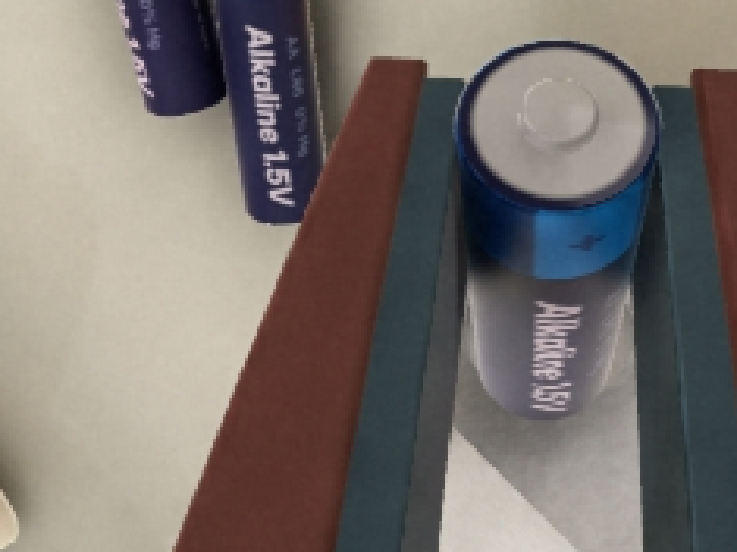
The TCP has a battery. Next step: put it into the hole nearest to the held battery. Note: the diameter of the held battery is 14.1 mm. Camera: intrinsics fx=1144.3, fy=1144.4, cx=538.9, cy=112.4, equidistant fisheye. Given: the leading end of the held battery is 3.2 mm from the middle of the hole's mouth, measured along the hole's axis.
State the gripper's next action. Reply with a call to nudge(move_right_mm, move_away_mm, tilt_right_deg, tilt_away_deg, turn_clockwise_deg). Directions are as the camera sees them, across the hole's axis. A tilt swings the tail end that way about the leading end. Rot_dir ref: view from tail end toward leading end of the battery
nudge(0.5, 5.3, 0, 9, 0)
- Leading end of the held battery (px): [543, 358]
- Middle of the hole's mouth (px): [549, 329]
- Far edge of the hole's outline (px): [553, 258]
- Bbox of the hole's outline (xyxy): [464, 258, 633, 406]
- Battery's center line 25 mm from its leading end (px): [549, 263]
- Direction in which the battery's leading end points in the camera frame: [-0.02, 0.52, 0.86]
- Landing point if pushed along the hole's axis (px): [543, 372]
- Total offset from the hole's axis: 0.0053 m
